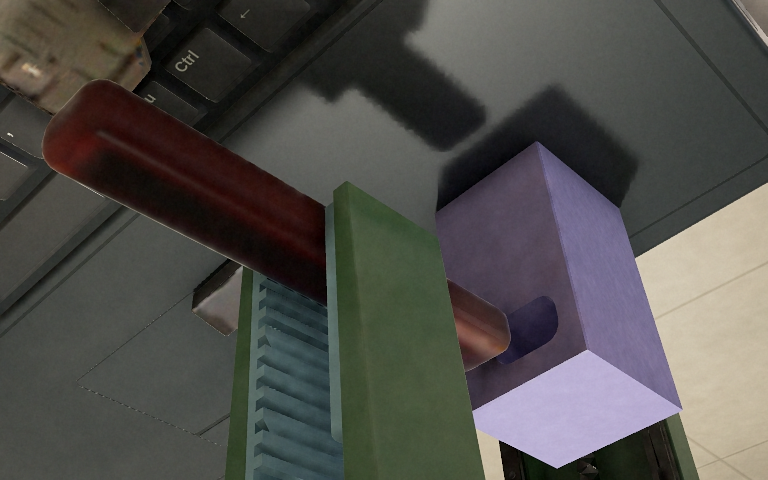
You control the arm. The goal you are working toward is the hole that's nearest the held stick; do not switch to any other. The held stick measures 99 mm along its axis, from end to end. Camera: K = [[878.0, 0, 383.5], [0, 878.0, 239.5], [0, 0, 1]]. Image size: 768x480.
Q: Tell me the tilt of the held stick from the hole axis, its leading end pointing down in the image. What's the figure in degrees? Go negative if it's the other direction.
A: -1
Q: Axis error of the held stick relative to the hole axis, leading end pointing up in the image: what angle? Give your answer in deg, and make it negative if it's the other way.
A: 1
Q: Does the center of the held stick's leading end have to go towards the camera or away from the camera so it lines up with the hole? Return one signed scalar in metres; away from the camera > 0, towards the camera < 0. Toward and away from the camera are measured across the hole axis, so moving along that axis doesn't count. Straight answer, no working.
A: -0.003
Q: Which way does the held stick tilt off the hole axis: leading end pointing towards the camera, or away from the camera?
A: away
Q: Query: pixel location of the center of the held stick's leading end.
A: [487, 345]
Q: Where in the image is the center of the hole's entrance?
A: [524, 330]
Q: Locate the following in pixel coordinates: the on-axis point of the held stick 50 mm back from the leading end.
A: [310, 249]
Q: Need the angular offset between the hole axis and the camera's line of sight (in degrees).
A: 46 deg
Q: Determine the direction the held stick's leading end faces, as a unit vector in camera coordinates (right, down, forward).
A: [0.71, 0.42, 0.57]
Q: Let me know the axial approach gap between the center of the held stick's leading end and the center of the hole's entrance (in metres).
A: 0.004 m
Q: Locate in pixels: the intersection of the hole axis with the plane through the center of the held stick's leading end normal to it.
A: [513, 323]
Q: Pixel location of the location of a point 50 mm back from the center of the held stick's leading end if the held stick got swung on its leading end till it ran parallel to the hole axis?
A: [310, 242]
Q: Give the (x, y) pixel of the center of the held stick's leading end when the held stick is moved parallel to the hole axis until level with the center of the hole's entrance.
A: [498, 352]
